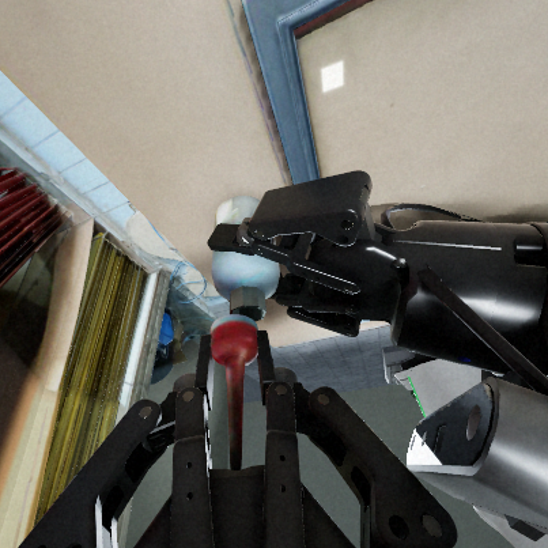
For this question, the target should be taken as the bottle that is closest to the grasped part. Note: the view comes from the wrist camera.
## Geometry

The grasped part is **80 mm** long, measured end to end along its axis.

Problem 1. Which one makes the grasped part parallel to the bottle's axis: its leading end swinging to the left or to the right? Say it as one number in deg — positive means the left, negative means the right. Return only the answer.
-1
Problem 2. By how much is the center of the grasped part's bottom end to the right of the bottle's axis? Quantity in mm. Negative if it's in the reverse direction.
-9
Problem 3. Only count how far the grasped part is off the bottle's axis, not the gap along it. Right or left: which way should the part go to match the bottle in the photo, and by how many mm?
Right, 9 mm
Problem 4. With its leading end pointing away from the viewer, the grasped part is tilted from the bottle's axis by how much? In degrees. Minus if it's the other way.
14
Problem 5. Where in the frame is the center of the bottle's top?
(247, 314)
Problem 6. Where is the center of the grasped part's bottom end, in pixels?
(234, 329)
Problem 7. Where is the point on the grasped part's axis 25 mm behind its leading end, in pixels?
(235, 363)
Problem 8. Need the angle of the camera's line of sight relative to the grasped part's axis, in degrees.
51°
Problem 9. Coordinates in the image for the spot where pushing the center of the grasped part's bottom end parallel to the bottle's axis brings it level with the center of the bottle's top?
(234, 315)
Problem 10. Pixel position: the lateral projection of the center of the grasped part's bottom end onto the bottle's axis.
(248, 329)
